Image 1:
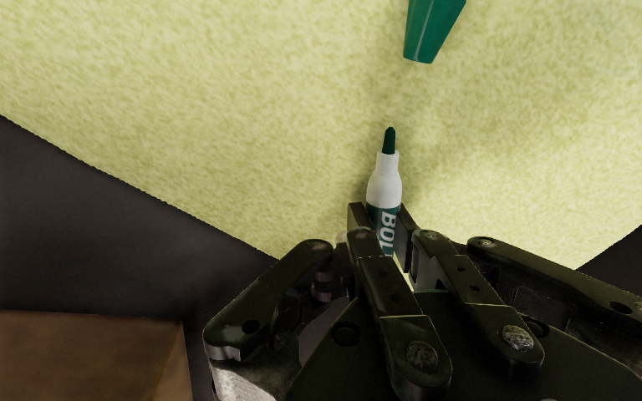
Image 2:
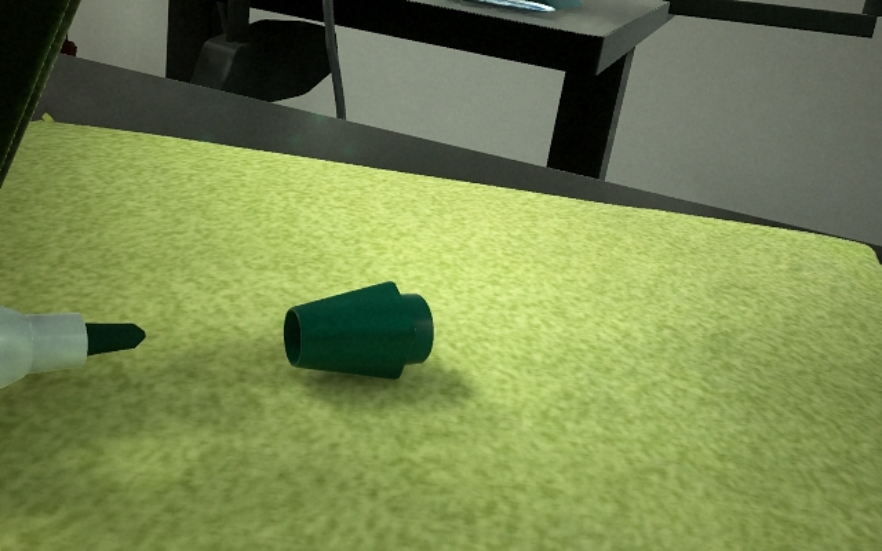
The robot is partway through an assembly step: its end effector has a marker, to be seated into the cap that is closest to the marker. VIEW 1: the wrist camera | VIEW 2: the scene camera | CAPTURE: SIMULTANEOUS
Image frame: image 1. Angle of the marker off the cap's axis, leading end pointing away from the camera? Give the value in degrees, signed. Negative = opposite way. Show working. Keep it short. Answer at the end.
Leading end at [390, 127]
50 mm back along its center line: [381, 220]
If it were straight, that would be at [362, 216]
The difference has a component of 0.6 px nearer to the camera
At about 1.0 px/mm, that's 0.6 / 1.0 = 0.6 mm
Its back end leans asin(0.6 / 50) = 1° that way, so its leading end points further from the camera
Answer: 1
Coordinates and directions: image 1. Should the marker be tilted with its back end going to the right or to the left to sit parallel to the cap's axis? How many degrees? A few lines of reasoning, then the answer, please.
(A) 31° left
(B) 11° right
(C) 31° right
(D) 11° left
Leading end at [390, 127]
50 mm back along its center line: [381, 220]
If it were straight, that would be at [362, 216]
The difference has a component of 18.8 px to the right
At about 1.9 px/mm, that's 18.8 / 1.9 = 9.9 mm
Its back end leans asin(9.9 / 50) = 11° that way, so its leading end points to the left
Answer: D
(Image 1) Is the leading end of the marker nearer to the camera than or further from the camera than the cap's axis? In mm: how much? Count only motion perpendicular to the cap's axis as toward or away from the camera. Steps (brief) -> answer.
Image 1: leading end at [390, 127], cap at [416, 60]
Image 2: leading end at [144, 334], cap at [292, 337]
Let g be the gap along the axis, d the offset away from image 1's camera, and s the offset to the right in image 1
s ≈ -2.0 mm
In image 1 it looks 28.6 mm out along the axis: 1.0 g - 0.08 d = 28.6
In image 2 it looks -2.4 mm across the axis (down is positive): 0.99 d + 0.15 s = -2.4
Solving: g = 28.4 mm, d = -2.1 mm
Answer: 2.1 mm nearer
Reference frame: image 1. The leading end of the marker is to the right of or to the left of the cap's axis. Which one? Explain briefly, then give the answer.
Leading end at [390, 127], cap at [416, 60]
Gap along the axis ≈ 28.5 mm
Pushed straight in, it lands at [411, 59]
Its miss has a component of 5.0 px to the left
Scale that way ≈ 2.49 px/mm
Offset = 5.0 / 2.49 = 2.0 mm
Answer: Left
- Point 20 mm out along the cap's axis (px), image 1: [401, 108]
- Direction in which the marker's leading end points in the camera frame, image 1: [0.00, -0.88, -0.47]
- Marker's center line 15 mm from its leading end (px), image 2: [61, 341]
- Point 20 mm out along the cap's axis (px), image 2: [192, 344]
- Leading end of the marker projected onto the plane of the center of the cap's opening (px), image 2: [289, 325]
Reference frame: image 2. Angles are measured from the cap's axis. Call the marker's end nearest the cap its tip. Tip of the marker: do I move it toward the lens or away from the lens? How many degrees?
Toward the lens, 11°
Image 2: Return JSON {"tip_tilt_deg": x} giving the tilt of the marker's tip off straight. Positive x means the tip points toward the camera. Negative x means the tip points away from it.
{"tip_tilt_deg": -11}
